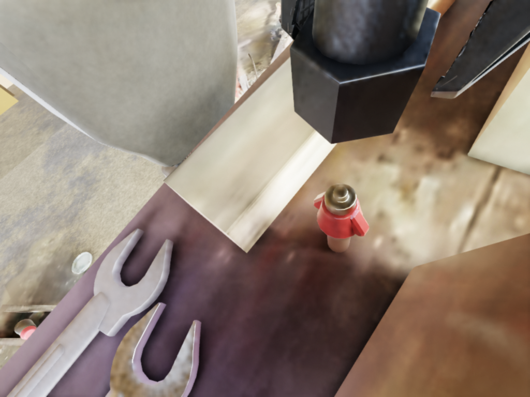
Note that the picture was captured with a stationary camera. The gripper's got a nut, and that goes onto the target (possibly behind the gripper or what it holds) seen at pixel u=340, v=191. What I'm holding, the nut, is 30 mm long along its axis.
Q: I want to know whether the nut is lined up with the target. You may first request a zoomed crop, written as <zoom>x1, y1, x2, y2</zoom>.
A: <zoom>200, 0, 530, 330</zoom>
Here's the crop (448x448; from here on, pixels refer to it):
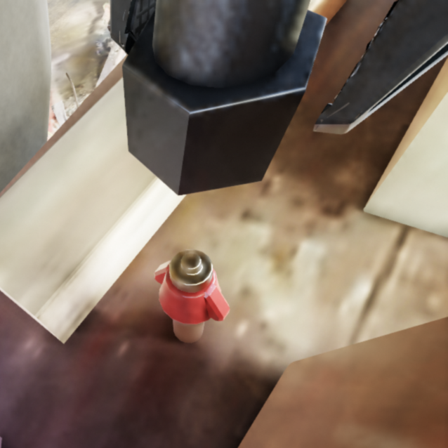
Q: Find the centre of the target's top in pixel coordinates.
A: (191,260)
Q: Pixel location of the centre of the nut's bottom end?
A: (202,138)
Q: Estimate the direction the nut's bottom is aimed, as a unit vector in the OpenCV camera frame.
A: [0.17, 0.40, 0.90]
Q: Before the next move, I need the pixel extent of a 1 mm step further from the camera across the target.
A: 3.4
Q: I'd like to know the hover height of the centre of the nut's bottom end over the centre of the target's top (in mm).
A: 33.4 mm
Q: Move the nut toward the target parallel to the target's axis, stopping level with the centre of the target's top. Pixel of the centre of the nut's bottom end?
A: (195,246)
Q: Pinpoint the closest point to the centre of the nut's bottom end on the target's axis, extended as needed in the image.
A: (196,156)
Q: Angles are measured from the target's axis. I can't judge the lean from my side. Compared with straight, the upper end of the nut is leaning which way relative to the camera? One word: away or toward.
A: toward
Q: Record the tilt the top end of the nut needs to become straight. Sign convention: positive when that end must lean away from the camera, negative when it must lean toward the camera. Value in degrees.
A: 5°
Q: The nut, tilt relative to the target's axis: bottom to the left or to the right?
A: Left
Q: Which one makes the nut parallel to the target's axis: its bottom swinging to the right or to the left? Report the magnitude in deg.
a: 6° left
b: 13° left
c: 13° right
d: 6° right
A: d
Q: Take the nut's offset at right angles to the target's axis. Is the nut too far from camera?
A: Yes
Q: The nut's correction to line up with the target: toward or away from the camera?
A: Toward
